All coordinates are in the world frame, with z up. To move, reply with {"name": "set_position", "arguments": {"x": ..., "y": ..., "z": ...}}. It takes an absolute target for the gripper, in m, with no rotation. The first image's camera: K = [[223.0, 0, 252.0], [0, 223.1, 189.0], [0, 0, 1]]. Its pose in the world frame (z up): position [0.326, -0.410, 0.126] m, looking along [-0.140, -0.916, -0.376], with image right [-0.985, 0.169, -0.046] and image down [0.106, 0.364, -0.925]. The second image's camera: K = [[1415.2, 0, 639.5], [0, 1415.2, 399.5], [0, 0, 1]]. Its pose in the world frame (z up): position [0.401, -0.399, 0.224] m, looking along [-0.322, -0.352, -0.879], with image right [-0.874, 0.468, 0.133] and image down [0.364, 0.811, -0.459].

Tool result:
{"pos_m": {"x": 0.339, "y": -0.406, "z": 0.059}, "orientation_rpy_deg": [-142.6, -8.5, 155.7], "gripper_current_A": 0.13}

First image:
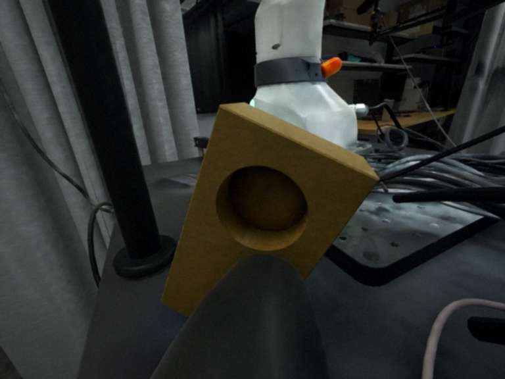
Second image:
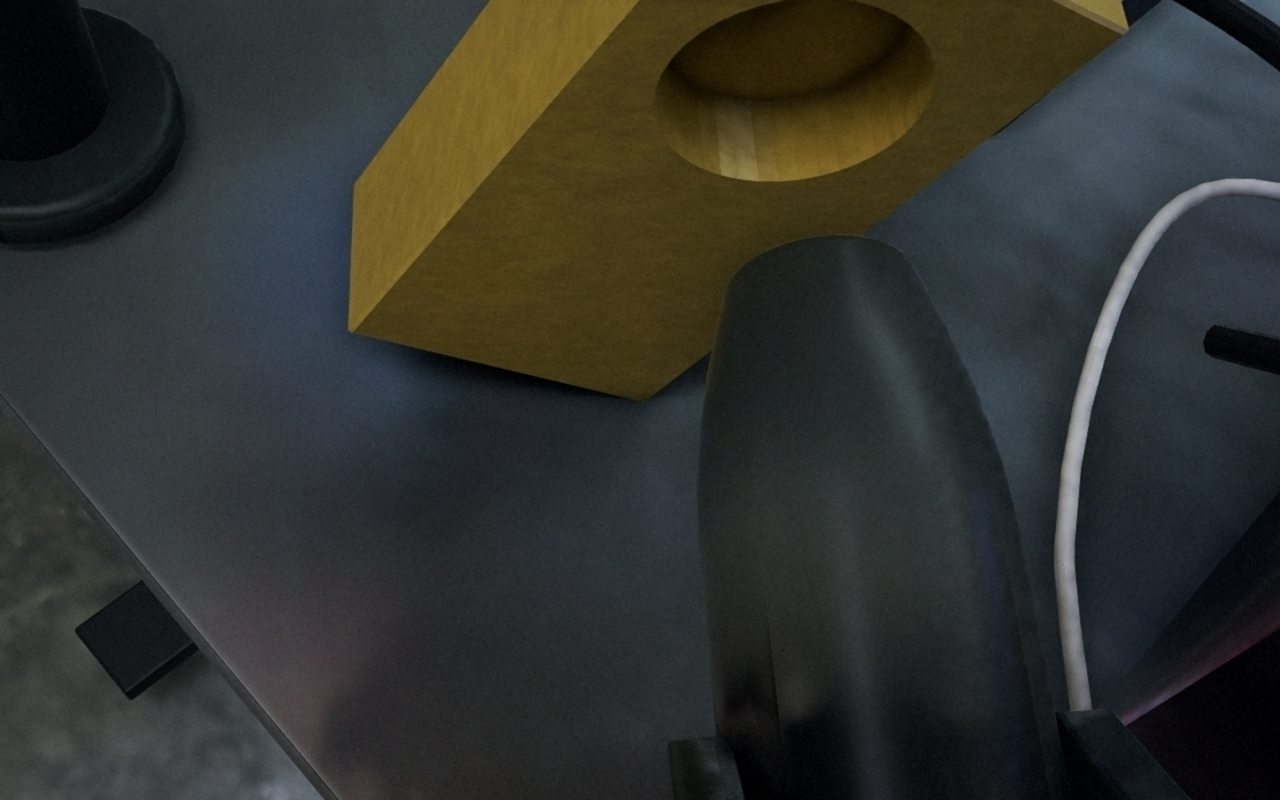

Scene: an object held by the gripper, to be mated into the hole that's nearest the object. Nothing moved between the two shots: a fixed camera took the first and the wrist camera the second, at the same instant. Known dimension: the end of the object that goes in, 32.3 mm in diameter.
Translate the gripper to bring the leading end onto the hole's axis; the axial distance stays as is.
{"name": "set_position", "arguments": {"x": 0.344, "y": -0.408, "z": 0.077}}
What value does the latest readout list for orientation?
[-142.6, -8.5, 155.7]
